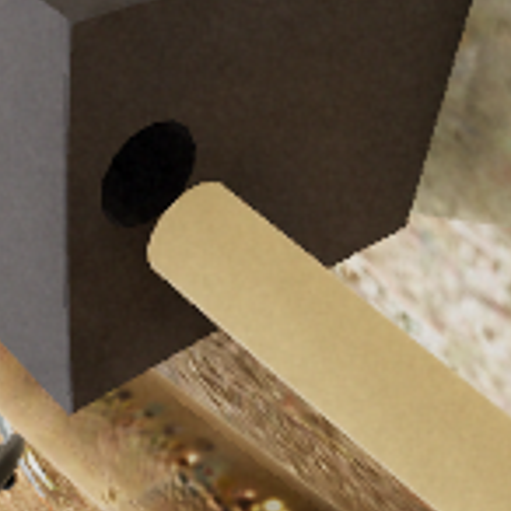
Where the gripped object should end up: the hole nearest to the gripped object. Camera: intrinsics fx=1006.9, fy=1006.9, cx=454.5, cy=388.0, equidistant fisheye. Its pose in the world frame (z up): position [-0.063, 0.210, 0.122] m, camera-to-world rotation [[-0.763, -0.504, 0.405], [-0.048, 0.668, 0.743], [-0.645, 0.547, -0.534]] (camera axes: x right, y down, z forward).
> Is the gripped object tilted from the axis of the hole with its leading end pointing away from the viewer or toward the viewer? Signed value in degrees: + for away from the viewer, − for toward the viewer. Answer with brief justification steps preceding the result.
If it were straight, the gripped object would be seen about 54° from end-on
It's seen about 68° from end-on
Its back end leans 68 - 54 = 14° away from the viewer, so its leading end points toward the viewer
Answer: -14
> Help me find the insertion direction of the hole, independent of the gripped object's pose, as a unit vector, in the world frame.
[0.99, -0.14, 0.00]
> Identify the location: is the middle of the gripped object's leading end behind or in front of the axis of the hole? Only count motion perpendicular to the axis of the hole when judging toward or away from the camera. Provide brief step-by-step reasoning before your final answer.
Leading end at [178, 219], hole at [149, 175]
Gap along the axis ≈ 3.1 mm
Pushed straight in, it lands at [163, 207]
Its miss has a component of 31.6 px away from the viewer
Scale that way ≈ 4.65 px/mm
Offset = 31.6 / 4.65 = 6.8 mm
Answer: behind
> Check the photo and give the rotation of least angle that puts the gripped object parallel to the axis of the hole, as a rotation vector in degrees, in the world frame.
[1, 7, 11]
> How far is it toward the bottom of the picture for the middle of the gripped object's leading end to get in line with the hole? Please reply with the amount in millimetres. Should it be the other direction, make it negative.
-2.0
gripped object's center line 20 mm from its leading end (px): [293, 311]
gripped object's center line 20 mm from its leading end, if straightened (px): [282, 304]
